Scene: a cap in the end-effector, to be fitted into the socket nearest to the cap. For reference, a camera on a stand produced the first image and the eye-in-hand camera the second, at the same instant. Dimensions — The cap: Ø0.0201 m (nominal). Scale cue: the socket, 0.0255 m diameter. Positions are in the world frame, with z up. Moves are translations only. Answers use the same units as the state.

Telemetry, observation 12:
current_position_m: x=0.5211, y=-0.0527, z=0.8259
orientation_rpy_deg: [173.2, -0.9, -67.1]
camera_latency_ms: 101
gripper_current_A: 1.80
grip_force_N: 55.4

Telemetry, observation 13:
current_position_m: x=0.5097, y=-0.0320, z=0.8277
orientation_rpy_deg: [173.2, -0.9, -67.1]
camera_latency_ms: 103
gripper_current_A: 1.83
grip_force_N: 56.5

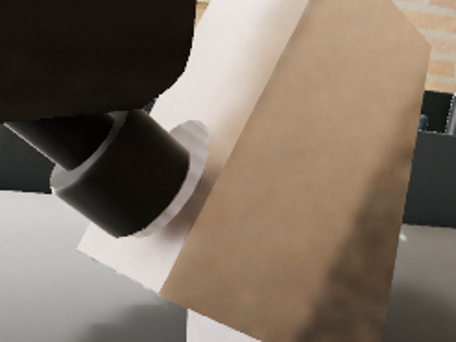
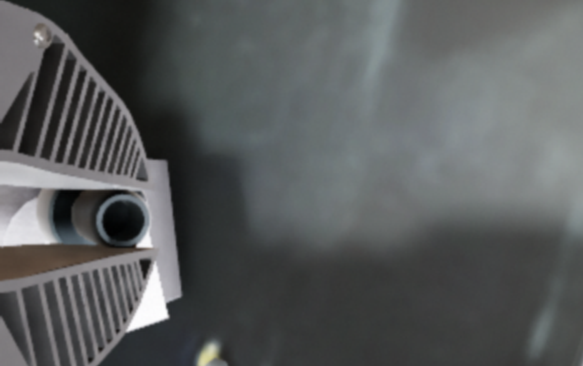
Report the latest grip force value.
56.5 N
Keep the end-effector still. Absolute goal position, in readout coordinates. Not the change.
x=0.5097, y=-0.0320, z=0.8277
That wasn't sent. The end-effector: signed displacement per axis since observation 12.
x=-0.0114, y=0.0207, z=0.0018
